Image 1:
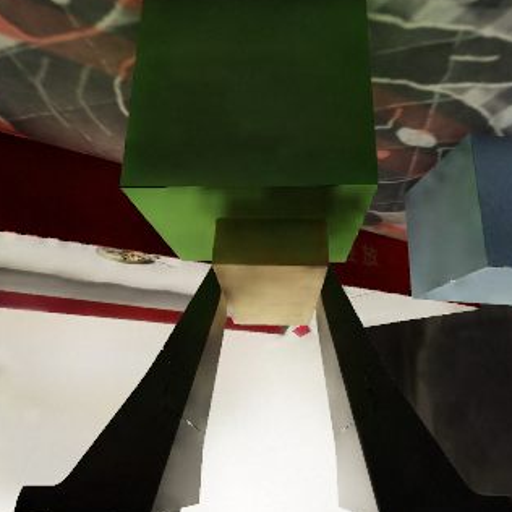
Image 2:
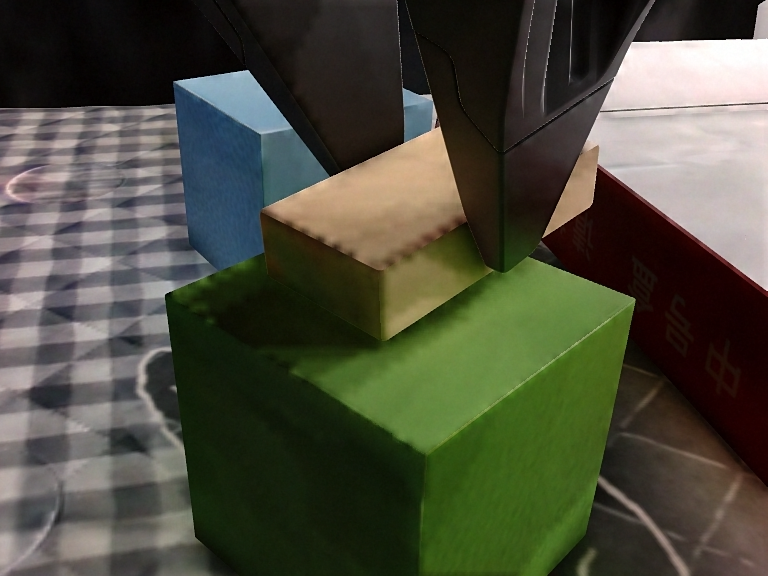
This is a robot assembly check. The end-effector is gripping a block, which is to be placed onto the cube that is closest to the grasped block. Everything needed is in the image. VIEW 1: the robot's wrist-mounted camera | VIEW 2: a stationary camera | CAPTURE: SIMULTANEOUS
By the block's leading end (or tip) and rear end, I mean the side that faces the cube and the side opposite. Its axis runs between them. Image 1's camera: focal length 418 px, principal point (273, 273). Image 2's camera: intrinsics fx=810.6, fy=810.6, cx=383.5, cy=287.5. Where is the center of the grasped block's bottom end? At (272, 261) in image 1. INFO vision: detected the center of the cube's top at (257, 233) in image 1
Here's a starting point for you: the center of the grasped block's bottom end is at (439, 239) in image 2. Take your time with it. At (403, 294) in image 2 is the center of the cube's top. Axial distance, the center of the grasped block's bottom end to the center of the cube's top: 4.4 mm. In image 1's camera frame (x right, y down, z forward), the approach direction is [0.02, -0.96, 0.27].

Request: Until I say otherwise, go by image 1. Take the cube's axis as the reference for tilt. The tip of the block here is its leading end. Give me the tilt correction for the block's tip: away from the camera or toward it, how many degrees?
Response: Toward the camera, 5°
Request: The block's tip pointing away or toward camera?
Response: away
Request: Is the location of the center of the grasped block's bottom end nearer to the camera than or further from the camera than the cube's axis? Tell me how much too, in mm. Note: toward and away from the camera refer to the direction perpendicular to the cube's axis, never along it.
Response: further, 14.3 mm
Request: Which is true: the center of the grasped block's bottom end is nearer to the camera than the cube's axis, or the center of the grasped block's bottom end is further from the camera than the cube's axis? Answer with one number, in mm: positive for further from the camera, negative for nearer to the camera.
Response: 14.3
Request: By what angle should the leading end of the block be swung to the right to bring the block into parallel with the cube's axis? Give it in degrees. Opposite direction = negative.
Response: 0
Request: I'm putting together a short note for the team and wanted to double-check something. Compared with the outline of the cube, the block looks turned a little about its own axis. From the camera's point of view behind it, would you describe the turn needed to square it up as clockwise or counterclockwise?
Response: Counterclockwise
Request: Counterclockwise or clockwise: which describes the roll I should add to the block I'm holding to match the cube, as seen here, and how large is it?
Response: Counterclockwise, 2°.
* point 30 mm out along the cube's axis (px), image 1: (254, 333)
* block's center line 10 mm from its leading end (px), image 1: (271, 290)
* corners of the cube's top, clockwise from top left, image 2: (161, 292), (390, 197), (638, 296), (425, 457)
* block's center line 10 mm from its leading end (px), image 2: (439, 192)
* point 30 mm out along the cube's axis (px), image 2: (411, 133)
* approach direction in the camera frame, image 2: [-0.03, 0.87, 0.50]
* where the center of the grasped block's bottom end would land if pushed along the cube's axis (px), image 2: (437, 260)
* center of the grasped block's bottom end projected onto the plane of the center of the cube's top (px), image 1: (272, 249)
